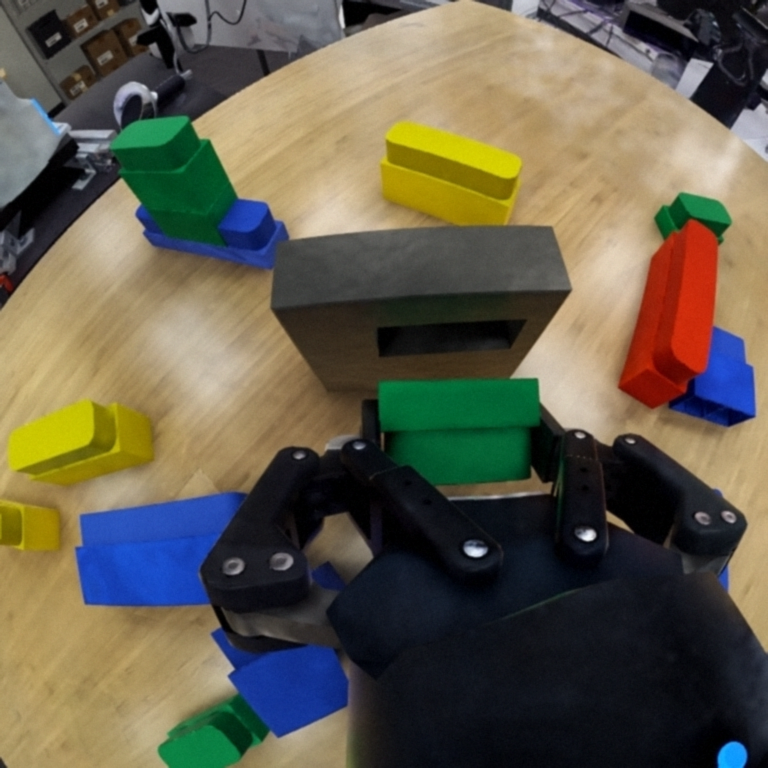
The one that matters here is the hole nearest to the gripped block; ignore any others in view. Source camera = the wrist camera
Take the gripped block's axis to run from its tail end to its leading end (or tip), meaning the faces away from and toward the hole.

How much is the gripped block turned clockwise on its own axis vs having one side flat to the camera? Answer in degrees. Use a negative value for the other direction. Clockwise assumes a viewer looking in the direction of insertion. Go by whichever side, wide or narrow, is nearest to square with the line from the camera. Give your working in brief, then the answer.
Across its leading end, its midline runs from (378, 386) to (525, 383)
Square to the camera, that would run from (380, 387) to (529, 381)
So it's rolled about 10° clockwise
So: 10
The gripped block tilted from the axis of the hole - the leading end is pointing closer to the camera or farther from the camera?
closer
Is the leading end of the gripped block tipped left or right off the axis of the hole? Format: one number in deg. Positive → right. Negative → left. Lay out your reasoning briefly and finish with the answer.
Leading end at (454, 384)
30 mm back along its center line: (456, 457)
If it were straight, that would be at (462, 456)
The difference has a component of 5.2 px left
At about 2.47 px/mm, that's 5.2 / 2.47 = 2.1 mm
Its tail end leans asin(2.1 / 30) = 4° that way, so its leading end points right
So: 4
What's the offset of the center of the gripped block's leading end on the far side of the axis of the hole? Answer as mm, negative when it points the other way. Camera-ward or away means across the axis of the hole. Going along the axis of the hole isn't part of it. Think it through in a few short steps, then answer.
Leading end at (454, 384), hole at (449, 339)
Gap along the axis ≈ 21.7 mm
Pushed straight in, it lands at (448, 337)
Its miss has a component of 1.8 px closer to the camera
Scale that way ≈ 0.93 px/mm
Offset = 1.8 / 0.93 = 1.9 mm
So: -1.9
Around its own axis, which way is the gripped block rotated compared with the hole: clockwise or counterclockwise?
clockwise
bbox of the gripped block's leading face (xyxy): [378, 377, 539, 390]
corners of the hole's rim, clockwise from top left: (373, 327), (527, 319), (510, 349), (379, 357)
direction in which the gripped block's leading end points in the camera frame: [-0.02, -0.99, 0.13]
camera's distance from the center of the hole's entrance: 17.3 cm
